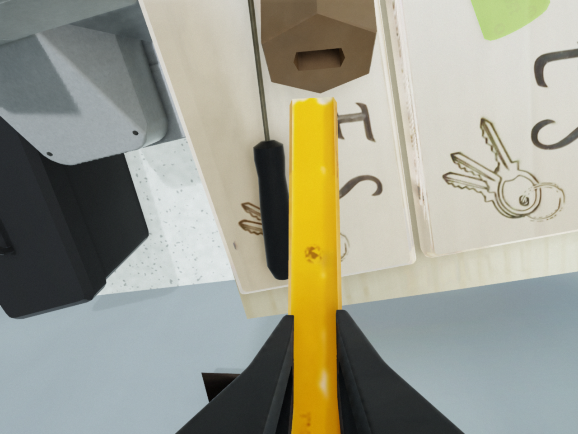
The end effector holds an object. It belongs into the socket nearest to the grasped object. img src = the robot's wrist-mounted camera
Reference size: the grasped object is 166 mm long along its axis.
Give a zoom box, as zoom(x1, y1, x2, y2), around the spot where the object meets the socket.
zoom(160, 0, 480, 320)
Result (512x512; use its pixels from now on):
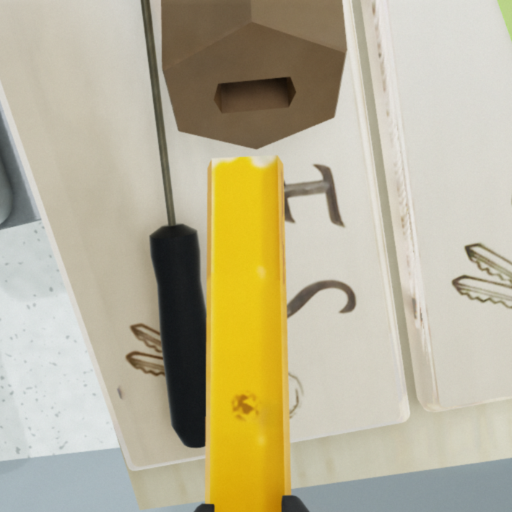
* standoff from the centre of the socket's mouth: 25.6 mm
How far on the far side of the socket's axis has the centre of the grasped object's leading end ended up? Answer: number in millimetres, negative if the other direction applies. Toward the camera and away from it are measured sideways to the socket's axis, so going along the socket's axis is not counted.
-10.7
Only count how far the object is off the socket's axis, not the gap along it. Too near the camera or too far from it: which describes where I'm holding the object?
Too near the camera.
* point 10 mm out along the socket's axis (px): x=256, y=131
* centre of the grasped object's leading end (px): x=245, y=166
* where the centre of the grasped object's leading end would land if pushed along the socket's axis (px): x=240, y=67
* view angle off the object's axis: 60°
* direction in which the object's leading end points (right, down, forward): [0.01, -0.98, 0.21]
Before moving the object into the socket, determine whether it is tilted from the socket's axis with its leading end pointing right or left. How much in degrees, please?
right, 2°
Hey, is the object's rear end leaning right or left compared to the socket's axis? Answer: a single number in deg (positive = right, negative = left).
-2
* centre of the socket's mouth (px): x=254, y=95
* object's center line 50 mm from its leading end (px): x=246, y=387
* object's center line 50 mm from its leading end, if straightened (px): x=256, y=387
